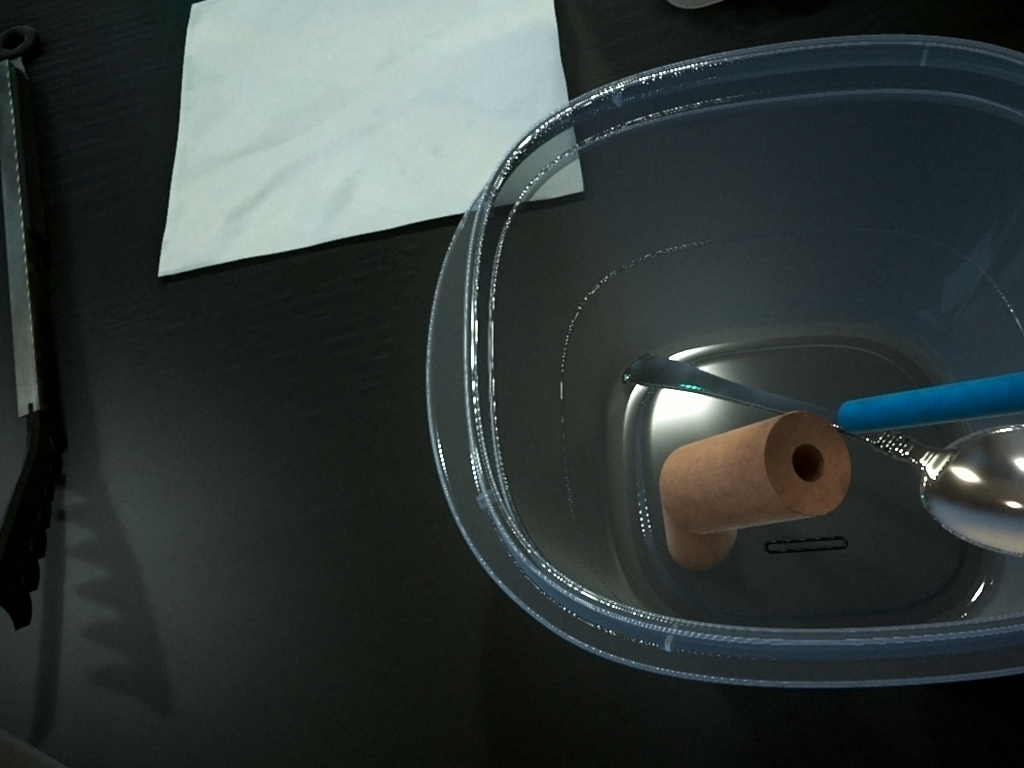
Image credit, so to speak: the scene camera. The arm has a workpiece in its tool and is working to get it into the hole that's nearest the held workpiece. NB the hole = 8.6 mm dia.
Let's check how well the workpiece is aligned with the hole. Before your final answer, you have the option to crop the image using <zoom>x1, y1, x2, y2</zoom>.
<zoom>740, 320, 990, 570</zoom>
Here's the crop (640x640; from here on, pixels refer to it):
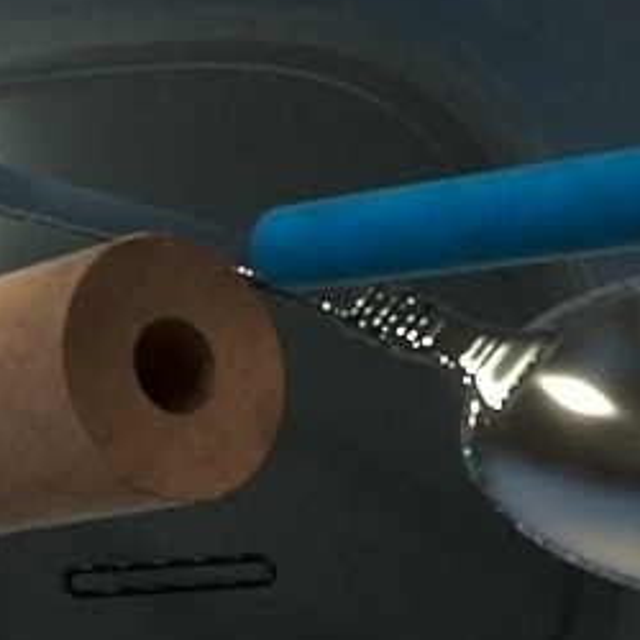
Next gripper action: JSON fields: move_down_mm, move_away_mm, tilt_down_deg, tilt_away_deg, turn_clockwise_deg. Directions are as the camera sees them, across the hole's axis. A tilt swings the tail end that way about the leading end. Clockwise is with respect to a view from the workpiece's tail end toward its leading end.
{"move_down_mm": 7.2, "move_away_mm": -7.2, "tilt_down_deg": -5, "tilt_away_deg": -2, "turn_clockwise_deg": 0}
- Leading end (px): (277, 250)
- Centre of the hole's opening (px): (175, 365)
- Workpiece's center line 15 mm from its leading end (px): (413, 231)
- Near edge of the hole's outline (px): (135, 375)
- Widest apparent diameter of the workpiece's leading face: 85 px
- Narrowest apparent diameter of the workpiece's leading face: 64 px
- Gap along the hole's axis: 8.1 mm
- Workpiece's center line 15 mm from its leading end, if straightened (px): (404, 214)
